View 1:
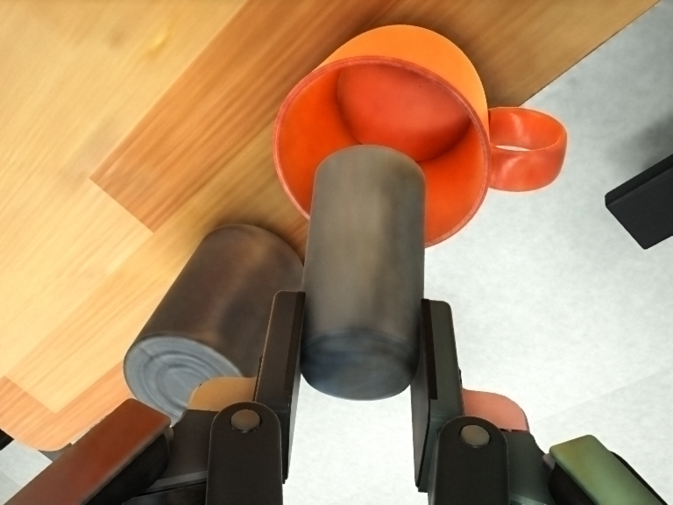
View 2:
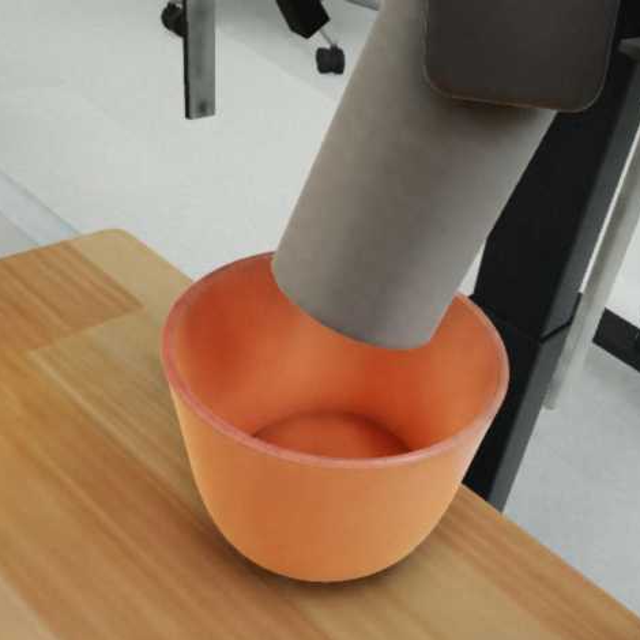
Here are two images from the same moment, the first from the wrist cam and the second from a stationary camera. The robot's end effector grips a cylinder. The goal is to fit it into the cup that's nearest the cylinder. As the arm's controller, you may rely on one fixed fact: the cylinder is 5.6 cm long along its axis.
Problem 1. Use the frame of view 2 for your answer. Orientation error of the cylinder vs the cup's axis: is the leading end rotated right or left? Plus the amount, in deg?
17° left
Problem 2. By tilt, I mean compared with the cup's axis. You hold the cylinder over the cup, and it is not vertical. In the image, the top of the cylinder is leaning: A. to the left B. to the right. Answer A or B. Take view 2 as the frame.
B
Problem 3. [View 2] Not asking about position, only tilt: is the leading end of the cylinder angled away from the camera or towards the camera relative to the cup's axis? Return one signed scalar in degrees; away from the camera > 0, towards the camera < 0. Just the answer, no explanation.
-10
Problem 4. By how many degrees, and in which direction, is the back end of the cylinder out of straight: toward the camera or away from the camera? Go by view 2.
10°, away from the camera
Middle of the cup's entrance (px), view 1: [378, 163]
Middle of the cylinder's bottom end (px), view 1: [370, 181]
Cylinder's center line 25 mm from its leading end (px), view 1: [364, 262]
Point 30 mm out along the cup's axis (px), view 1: [352, 226]
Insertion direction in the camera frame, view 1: [0.24, -0.58, 0.78]
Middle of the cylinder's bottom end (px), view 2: [353, 299]
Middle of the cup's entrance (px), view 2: [345, 339]
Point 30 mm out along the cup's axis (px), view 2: [364, 179]
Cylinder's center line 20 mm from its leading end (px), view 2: [406, 192]
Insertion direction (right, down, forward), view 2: [-0.22, 0.73, 0.65]
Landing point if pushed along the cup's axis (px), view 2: [348, 340]
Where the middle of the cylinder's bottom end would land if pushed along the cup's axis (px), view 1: [377, 164]
